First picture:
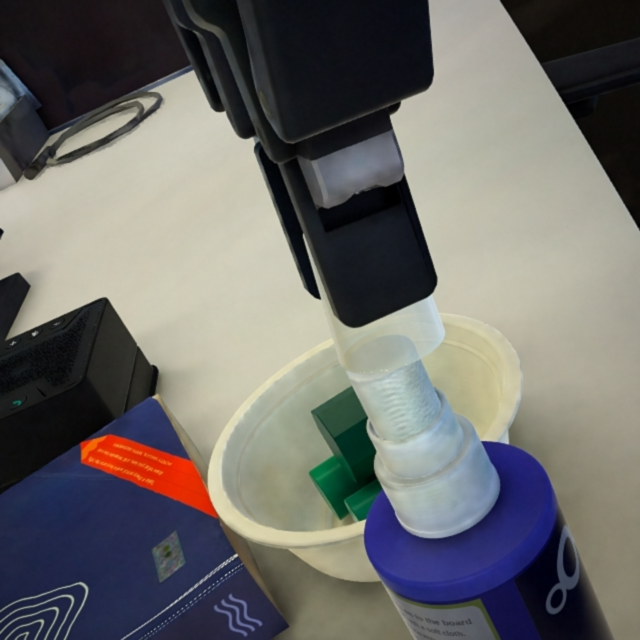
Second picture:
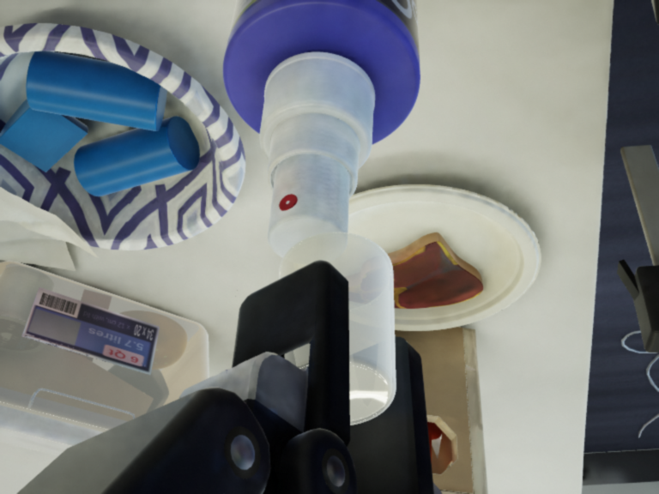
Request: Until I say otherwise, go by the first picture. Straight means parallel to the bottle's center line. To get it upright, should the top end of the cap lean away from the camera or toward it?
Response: toward
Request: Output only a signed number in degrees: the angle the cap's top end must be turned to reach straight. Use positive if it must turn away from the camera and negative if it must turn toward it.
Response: -7
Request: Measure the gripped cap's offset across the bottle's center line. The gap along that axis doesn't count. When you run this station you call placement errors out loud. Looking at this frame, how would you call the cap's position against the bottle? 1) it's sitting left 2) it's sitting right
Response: 2
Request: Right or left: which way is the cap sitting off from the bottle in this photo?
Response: right
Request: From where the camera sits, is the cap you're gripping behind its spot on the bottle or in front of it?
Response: In front
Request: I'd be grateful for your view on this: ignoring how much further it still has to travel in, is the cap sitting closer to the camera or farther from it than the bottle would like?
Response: closer
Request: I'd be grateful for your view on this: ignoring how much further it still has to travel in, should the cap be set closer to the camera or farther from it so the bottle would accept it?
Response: farther
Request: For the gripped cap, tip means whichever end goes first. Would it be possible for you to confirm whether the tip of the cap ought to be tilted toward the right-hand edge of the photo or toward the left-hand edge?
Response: It ought to be tilted toward the right-hand edge.
